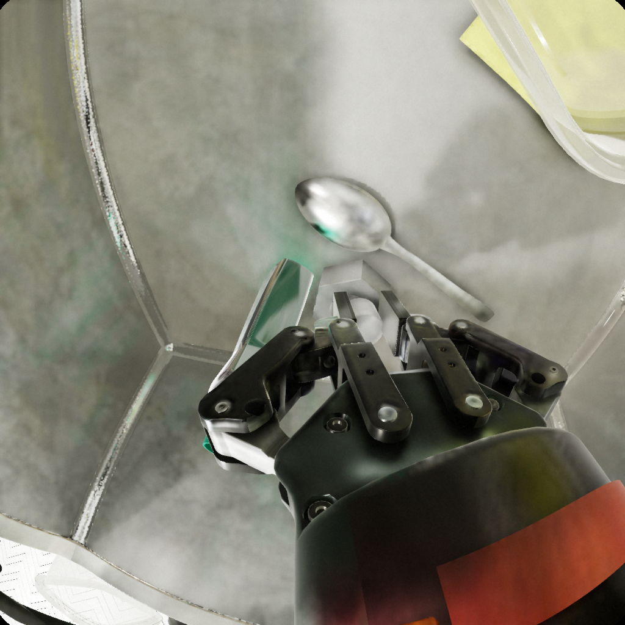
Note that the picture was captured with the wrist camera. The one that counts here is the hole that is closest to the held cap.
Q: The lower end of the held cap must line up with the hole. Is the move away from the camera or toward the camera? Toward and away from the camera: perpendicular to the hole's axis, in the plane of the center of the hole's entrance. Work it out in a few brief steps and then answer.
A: Leading end at [357, 314], hole at [350, 311]
Gap along the axis ≈ 4.4 mm
Pushed straight in, it lands at [358, 309]
Its miss has a component of 1.9 px toward the camera
Scale that way ≈ 1.19 px/mm
Offset = 1.9 / 1.19 = 1.6 mm
Final answer: away
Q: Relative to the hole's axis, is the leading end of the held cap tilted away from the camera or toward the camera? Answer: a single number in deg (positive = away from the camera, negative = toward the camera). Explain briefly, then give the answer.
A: Leading end at [357, 314]
10 mm back along its center line: [361, 323]
If it were straight, that would be at [356, 326]
The difference has a component of 2.4 px toward the camera
At about 1.21 px/mm, that's 2.4 / 1.21 = 2.0 mm
Its rear end leans asin(2.0 / 10) = 12° that way, so its leading end points away from the camera
Final answer: +12
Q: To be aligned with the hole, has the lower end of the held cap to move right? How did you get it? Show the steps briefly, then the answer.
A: Leading end at [357, 314], hole at [350, 311]
Gap along the axis ≈ 4.4 mm
Pushed straight in, it lands at [358, 309]
Its miss has a component of 7.6 px right
Scale that way ≈ 1.61 px/mm
Offset = 7.6 / 1.61 = 4.7 mm
Final answer: no
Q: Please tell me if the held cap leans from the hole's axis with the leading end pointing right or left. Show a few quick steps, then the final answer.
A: Leading end at [357, 314]
10 mm back along its center line: [361, 323]
If it were straight, that would be at [356, 326]
The difference has a component of 4.6 px right
At about 1.71 px/mm, that's 4.6 / 1.71 = 2.7 mm
Its rear end leans asin(2.7 / 10) = 16° that way, so its leading end points left
Final answer: left
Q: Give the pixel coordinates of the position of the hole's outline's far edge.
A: [348, 325]
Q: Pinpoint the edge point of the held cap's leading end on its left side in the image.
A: [338, 315]
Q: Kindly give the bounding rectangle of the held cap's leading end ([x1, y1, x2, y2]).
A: [338, 297, 375, 330]
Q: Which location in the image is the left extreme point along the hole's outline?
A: [329, 308]
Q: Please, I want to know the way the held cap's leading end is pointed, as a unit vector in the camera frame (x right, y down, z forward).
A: [-0.09, -0.53, 0.85]
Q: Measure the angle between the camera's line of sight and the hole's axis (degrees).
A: 43 deg
